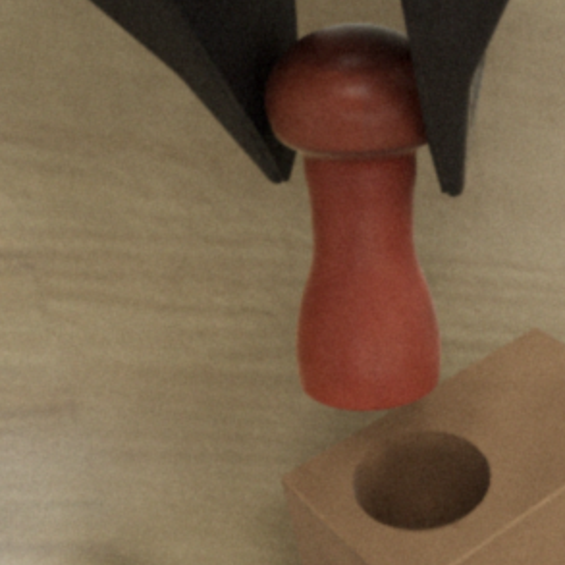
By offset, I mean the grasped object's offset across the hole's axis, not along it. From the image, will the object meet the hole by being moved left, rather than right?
No
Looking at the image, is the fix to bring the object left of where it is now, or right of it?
The fix is to bring it right.
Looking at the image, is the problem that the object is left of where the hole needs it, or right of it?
It's left of it.
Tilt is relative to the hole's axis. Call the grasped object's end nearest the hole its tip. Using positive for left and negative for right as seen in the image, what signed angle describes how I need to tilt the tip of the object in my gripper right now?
-5.4°
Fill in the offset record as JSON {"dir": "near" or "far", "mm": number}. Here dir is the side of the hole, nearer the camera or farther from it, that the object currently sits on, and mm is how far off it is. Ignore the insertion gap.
{"dir": "far", "mm": 3.0}
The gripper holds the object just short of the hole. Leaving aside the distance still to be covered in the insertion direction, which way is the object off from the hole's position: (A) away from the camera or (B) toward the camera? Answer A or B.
A
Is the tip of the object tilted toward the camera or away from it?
toward
